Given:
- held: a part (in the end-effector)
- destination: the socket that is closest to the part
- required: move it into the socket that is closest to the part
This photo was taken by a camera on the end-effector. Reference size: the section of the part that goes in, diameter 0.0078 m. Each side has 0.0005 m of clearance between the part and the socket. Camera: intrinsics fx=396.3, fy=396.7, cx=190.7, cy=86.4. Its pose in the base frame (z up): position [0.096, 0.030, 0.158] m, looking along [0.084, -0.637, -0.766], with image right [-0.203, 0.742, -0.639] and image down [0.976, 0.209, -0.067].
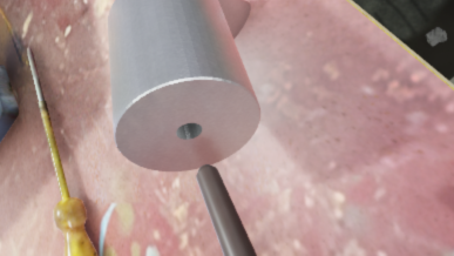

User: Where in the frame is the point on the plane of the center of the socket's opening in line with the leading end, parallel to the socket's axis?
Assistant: (193,121)
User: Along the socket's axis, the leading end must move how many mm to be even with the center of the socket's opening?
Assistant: 17.8 mm
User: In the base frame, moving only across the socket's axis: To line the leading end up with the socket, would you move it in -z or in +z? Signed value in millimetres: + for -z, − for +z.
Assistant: 1.9
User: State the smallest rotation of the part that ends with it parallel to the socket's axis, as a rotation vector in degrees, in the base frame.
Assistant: [4, 0, -7]
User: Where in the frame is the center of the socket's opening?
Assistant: (189,131)
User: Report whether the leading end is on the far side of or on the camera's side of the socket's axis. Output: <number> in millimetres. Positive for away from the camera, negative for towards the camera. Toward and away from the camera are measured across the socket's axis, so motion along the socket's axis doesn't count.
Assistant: -4.7
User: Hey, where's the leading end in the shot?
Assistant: (204,168)
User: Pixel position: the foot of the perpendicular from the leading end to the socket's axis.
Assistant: (199,178)
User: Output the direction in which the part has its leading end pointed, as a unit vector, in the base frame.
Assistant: [-0.52, -0.80, -0.30]
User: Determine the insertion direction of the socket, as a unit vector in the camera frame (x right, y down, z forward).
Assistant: [-0.18, -0.71, 0.68]
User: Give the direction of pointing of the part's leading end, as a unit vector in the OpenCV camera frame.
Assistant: [-0.30, -0.65, 0.69]
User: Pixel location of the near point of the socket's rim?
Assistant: (187,123)
